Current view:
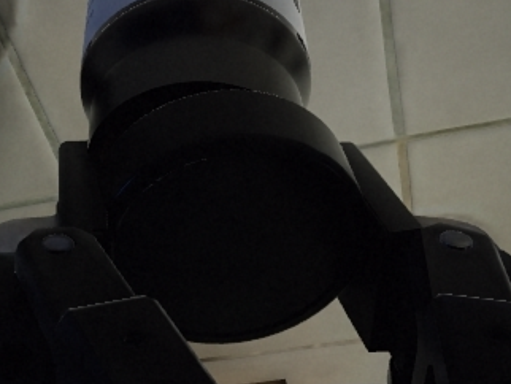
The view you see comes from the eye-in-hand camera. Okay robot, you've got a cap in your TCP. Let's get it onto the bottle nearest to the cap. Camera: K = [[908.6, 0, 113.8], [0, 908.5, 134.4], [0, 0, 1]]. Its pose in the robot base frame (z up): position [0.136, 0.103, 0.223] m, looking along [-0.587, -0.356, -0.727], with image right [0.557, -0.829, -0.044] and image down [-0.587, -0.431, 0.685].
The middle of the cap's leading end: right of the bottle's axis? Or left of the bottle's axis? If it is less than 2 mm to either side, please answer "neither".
Right

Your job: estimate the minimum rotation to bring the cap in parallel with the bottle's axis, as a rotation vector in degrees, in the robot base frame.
[0, -10, 0]

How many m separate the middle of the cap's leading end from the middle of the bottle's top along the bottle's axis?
0.0065 m

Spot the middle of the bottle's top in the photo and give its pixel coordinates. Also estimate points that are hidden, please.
(197, 166)

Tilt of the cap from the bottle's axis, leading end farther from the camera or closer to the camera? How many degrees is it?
Farther, 8.1 degrees

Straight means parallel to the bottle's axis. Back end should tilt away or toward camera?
away

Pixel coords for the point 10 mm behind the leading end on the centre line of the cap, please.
(228, 235)

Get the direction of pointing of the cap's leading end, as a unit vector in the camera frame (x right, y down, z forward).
[-0.05, -0.57, 0.82]

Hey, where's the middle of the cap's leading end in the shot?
(220, 197)

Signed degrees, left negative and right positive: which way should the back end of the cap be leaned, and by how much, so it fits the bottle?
-6.1°

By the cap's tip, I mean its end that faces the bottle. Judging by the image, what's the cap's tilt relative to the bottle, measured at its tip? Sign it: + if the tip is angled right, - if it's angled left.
-6.1°

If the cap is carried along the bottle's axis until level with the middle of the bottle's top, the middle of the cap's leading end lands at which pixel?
(218, 170)

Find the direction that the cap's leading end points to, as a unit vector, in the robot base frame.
[-0.18, -0.01, -0.98]

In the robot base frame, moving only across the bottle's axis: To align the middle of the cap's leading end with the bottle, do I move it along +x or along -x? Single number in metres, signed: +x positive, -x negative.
-0.0014

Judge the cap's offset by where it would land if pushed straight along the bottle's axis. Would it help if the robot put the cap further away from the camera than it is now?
No

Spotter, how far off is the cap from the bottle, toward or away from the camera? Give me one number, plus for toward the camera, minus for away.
-1.2 mm

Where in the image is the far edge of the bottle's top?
(201, 239)
